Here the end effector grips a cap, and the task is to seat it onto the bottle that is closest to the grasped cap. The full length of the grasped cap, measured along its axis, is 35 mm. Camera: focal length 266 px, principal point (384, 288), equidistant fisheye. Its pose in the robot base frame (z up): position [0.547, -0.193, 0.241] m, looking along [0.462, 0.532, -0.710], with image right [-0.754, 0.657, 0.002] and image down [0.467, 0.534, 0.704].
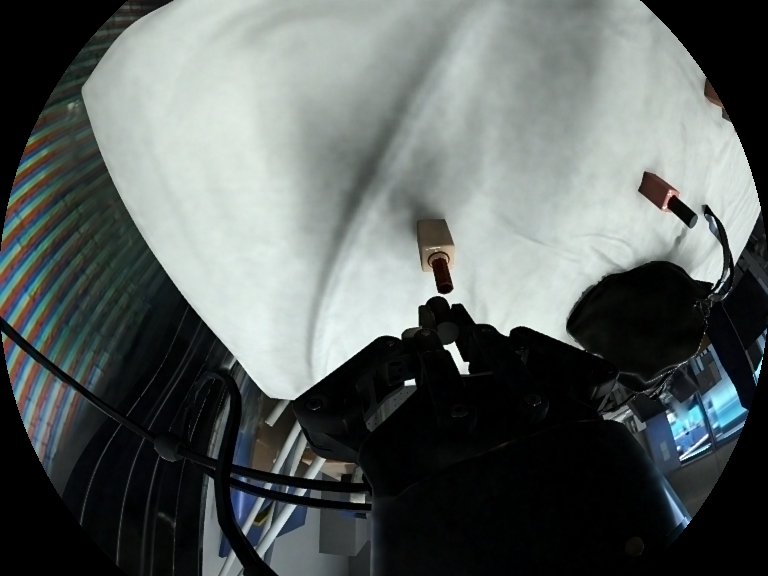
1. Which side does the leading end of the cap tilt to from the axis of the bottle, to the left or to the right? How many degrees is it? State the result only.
Left, 5°
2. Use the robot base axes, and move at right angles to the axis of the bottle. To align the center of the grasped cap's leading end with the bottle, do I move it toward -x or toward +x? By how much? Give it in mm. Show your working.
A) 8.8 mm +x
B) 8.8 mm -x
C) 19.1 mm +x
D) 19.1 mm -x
Move to the right ≈ 8.7 mm, along [-0.91, 0.41, 0.00]
Move further from the camera ≈ -2.1 mm, along [0.41, 0.91, 0.00]
x: 8.7 × -0.91 + -2.1 × 0.41 = -8.8 mm
=> B
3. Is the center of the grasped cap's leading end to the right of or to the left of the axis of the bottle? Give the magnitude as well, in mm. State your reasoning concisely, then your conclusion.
Leading end at (436, 306), bottle at (445, 288)
Gap along the axis ≈ 13.4 mm
Pushed straight on, it lands at (434, 292)
Its miss has a component of 11.9 px to the left
Scale that way ≈ 1.37 px/mm
Offset = 11.9 / 1.37 = 8.7 mm
=> Left, 8.7 mm
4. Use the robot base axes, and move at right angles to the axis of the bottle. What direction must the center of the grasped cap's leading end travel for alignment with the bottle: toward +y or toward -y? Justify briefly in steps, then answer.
Move to the right ≈ 8.7 mm, along [-0.91, 0.41, 0.00]
Move further from the camera ≈ -2.1 mm, along [0.41, 0.91, 0.00]
y: 8.7 × 0.41 + -2.1 × 0.91 = 1.7 mm
=> +y
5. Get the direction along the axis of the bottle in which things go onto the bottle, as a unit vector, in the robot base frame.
[0.00, 0.00, -1.00]
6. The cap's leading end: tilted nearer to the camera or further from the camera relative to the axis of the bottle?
Further
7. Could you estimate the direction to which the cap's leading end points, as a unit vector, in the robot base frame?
[0.23, 0.29, -0.93]
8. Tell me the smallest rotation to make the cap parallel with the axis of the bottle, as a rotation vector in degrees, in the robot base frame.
[-17, 13, 0]
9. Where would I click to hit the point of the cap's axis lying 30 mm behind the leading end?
(444, 329)
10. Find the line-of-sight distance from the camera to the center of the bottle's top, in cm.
19.3 cm
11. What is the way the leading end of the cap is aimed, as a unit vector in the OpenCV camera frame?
[0.01, -0.39, 0.92]
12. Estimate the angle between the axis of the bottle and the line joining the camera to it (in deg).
46°
